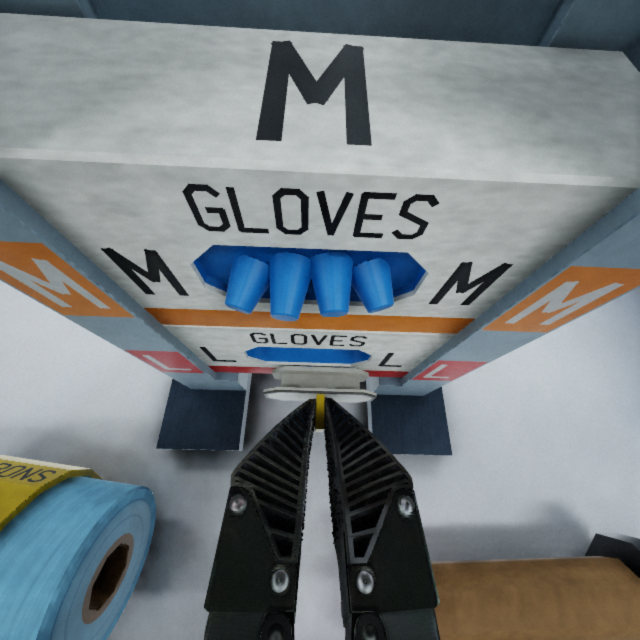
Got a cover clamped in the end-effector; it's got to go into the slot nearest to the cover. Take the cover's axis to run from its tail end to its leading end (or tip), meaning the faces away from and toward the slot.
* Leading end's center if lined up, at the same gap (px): [308, 360]

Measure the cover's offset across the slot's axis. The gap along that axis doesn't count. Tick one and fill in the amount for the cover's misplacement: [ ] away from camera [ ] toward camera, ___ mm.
Away from camera, 23 mm

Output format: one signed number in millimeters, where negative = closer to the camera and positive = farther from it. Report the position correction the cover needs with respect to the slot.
-23
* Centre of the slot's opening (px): [308, 357]
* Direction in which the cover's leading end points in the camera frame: [0.02, -0.91, 0.42]

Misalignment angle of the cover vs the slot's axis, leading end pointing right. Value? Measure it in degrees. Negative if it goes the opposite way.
0
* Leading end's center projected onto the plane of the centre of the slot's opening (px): [320, 370]
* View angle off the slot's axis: 72°
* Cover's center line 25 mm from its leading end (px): [319, 422]

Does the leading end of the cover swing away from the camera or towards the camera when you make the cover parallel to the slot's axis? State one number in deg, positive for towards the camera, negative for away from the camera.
0

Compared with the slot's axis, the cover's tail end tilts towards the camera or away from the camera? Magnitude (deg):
0°
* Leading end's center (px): [320, 373]
